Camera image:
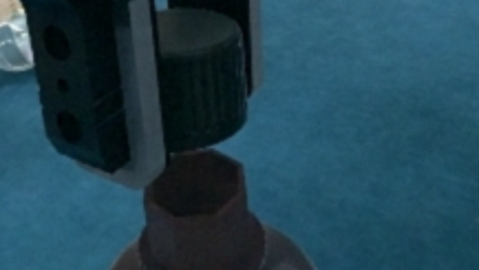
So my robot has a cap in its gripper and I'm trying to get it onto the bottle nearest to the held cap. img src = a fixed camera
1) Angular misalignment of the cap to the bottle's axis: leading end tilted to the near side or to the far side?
Near side
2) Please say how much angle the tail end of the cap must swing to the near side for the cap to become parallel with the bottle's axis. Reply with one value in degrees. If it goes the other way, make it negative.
4
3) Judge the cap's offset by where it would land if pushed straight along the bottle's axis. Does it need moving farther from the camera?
Yes.
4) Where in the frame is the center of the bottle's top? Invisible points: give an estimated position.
(194, 181)
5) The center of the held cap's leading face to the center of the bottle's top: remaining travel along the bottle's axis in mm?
19.7 mm
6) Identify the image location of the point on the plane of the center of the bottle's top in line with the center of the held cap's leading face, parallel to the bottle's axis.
(186, 187)
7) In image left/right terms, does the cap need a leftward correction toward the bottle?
No
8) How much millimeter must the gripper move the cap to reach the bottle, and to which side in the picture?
1.8 mm to the right
